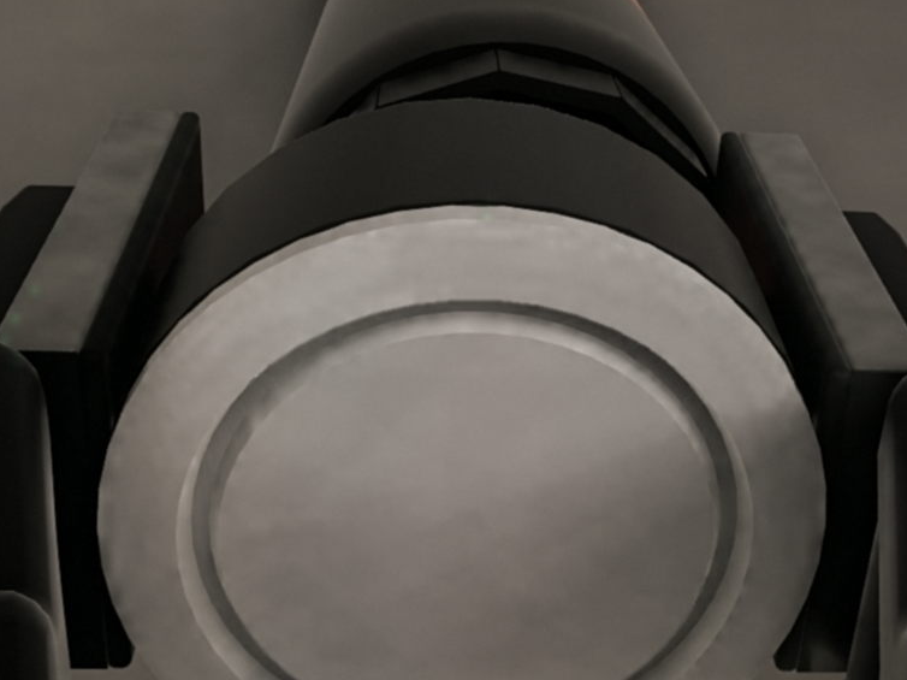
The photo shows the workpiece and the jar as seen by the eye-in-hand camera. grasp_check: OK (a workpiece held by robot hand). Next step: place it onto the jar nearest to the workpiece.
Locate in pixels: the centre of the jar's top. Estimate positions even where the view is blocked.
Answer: [506, 300]

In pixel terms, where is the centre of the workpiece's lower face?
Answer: [463, 389]

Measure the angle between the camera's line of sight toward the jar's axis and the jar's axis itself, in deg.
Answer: 23

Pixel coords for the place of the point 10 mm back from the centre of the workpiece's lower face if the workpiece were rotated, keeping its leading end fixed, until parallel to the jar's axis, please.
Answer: [465, 461]

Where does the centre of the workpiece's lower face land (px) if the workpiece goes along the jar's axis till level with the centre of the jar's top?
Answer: [460, 298]

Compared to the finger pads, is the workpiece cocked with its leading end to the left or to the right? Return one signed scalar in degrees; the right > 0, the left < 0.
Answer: 0

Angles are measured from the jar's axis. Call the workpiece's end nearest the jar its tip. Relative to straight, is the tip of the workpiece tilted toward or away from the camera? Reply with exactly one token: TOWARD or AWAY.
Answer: TOWARD

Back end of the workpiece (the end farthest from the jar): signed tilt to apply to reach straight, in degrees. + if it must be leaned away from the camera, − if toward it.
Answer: -6°

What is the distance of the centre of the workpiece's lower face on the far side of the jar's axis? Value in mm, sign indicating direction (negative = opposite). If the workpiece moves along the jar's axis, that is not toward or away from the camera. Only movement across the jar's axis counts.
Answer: 0

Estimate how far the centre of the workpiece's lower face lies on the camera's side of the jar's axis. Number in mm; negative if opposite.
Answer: 0
